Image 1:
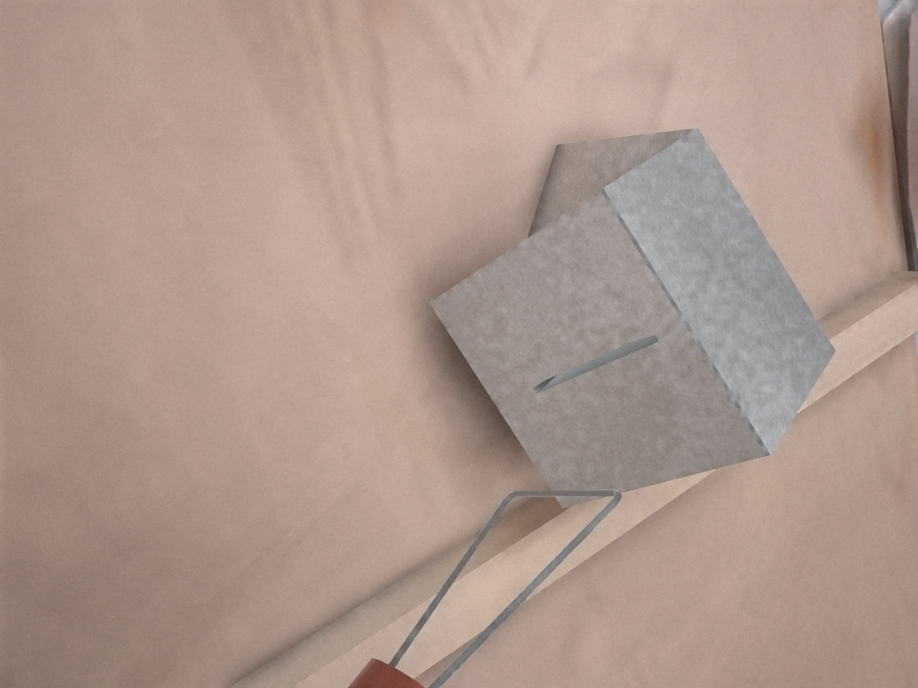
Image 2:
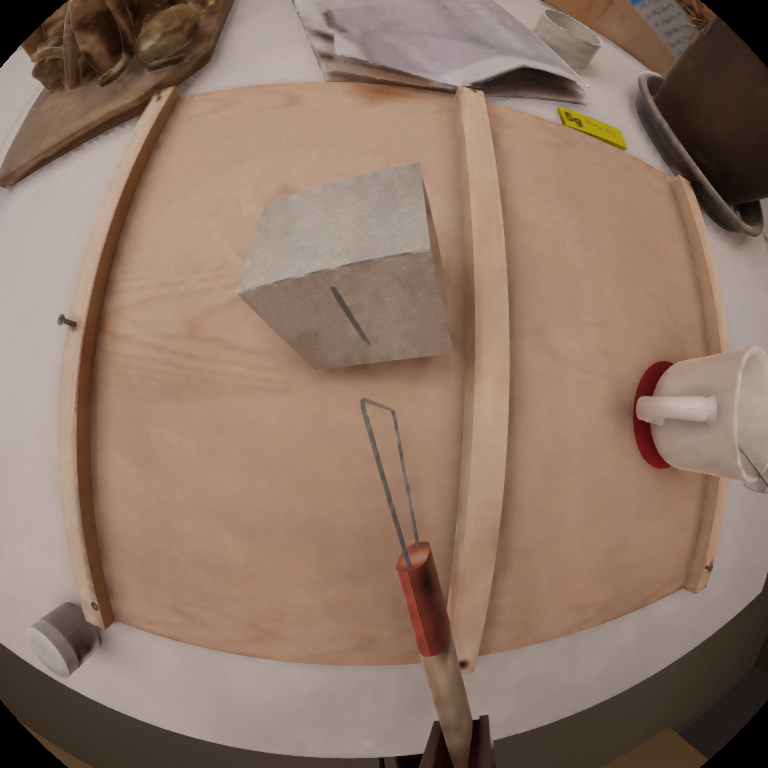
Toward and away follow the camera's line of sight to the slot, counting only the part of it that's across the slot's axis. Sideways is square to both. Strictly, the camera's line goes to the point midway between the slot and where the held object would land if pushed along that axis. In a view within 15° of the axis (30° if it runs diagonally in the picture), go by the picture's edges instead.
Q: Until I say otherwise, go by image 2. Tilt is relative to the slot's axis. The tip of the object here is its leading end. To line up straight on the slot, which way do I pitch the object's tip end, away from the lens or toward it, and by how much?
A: Away from the lens, 10.7°

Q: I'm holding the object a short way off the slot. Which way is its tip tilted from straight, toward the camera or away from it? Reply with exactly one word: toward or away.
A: toward

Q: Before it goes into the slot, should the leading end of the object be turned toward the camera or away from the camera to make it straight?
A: away

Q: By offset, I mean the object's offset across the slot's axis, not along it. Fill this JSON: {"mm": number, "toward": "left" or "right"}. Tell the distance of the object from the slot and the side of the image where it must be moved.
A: {"mm": 10, "toward": "left"}

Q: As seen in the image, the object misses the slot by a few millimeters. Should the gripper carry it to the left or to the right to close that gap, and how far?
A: To the left, 10 mm

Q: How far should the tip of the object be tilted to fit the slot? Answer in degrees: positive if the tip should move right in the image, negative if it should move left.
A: +14.3°

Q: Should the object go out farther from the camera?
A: Yes

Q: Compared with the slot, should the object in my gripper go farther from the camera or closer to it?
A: It should go farther from the camera.

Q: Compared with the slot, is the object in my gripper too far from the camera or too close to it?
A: It's too close to the camera.
